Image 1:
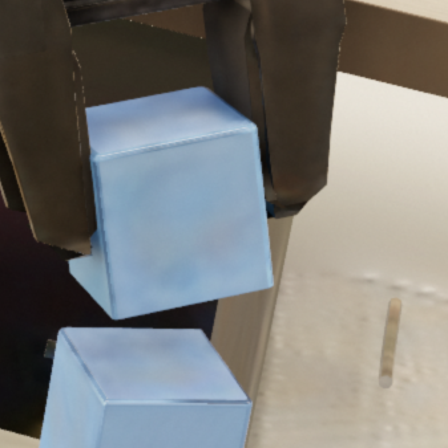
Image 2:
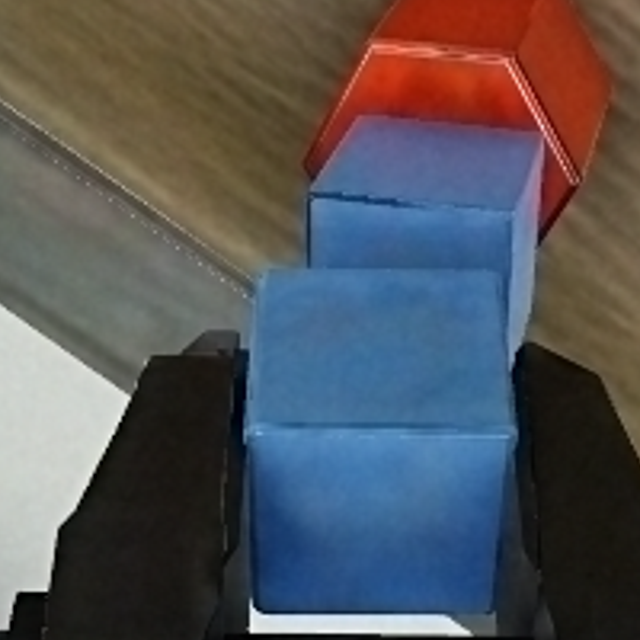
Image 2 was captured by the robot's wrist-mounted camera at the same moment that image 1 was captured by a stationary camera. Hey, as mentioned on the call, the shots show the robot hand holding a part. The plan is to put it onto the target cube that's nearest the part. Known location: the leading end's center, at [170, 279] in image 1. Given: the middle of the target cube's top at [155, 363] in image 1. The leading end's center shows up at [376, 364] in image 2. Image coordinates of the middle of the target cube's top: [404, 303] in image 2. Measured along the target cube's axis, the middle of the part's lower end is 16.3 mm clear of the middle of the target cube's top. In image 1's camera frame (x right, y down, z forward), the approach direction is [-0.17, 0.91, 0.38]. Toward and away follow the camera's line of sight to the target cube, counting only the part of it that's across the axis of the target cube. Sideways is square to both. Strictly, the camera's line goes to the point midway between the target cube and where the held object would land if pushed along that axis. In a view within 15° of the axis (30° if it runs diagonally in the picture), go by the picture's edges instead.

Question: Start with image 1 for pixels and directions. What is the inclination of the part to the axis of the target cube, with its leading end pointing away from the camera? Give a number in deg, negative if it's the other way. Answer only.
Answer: -3
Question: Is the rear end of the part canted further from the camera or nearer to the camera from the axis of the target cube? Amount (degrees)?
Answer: further, 3°
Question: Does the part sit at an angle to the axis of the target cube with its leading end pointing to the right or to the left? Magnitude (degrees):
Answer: right, 16°
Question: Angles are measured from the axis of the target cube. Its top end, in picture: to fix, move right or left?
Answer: right
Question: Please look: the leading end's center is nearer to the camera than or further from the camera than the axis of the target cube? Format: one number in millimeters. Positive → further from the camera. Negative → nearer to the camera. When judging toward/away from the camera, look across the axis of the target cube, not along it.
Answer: 0.4
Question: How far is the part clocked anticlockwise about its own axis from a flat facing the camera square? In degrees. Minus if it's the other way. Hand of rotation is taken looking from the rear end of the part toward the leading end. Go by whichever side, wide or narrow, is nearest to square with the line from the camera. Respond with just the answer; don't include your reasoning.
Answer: 15
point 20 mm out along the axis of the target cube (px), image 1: [174, 260]
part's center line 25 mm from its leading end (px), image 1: [154, 143]
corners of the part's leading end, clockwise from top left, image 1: [67, 271], [224, 239], [276, 287], [113, 321]
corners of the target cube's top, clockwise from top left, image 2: [302, 187], [516, 212], [502, 412], [303, 385]
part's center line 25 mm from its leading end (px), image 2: [377, 502]
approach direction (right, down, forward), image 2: [0.21, -0.51, 0.83]
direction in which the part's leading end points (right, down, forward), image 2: [-0.03, -0.65, 0.76]
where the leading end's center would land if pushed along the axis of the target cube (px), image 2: [404, 306]
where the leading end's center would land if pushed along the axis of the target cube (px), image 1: [154, 362]
